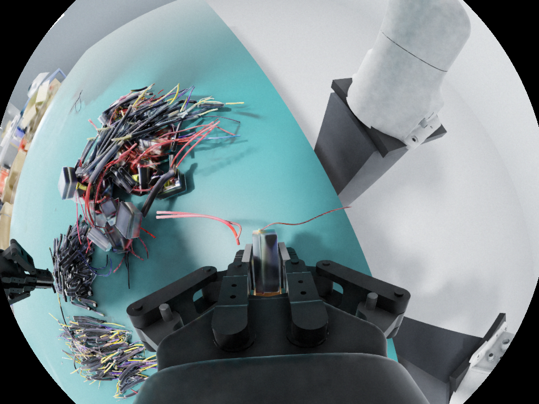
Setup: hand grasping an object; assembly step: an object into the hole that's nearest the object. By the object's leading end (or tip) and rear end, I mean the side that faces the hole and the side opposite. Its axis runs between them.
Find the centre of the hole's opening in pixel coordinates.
(267, 295)
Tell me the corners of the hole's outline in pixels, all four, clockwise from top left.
(255, 286), (280, 286), (282, 305), (252, 305)
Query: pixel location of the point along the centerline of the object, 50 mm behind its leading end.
(263, 227)
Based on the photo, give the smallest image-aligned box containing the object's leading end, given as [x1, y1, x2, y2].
[256, 281, 279, 295]
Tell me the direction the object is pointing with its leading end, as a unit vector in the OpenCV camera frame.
[0.05, 1.00, 0.00]
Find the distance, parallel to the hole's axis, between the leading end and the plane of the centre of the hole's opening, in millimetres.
4 mm
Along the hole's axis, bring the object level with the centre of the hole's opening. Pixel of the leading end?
(267, 292)
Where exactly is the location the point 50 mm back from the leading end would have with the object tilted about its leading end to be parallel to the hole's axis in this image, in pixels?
(263, 227)
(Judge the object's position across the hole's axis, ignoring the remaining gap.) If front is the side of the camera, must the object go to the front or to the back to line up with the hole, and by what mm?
To the front, 5 mm.
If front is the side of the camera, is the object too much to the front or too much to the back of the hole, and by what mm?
Too much to the back, 5 mm.
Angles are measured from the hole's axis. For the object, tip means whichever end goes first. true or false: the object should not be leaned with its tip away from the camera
false
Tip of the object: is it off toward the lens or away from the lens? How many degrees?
Toward the lens, 2°
